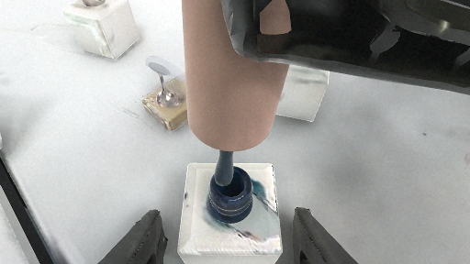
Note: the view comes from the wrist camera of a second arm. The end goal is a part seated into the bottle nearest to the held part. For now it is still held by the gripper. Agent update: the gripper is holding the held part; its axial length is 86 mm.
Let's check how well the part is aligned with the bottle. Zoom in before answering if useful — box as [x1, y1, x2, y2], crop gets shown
[180, 120, 290, 230]
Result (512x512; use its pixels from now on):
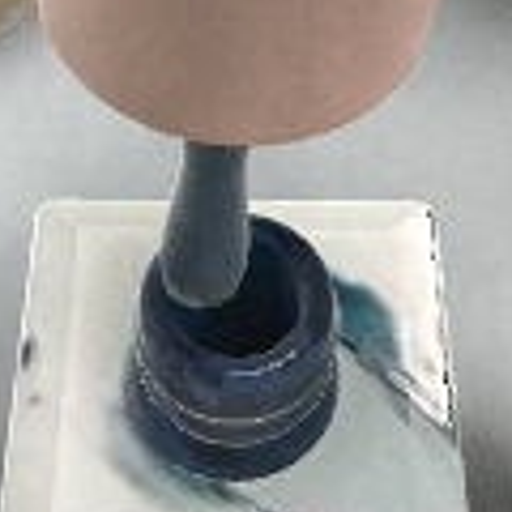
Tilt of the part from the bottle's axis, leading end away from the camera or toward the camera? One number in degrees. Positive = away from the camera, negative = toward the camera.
0
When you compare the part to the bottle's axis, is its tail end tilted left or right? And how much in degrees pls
right, 4°
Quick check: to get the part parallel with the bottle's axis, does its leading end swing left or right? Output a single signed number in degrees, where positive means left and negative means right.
-4
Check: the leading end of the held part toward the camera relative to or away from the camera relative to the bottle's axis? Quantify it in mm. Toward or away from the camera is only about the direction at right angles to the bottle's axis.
toward, 0.4 mm
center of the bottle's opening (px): [237, 291]
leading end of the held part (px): [200, 281]
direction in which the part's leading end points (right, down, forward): [-0.09, 0.62, 0.78]
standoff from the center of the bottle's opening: 2.0 mm
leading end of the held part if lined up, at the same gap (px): [237, 275]
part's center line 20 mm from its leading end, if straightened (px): [193, 66]
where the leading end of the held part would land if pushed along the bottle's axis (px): [201, 297]
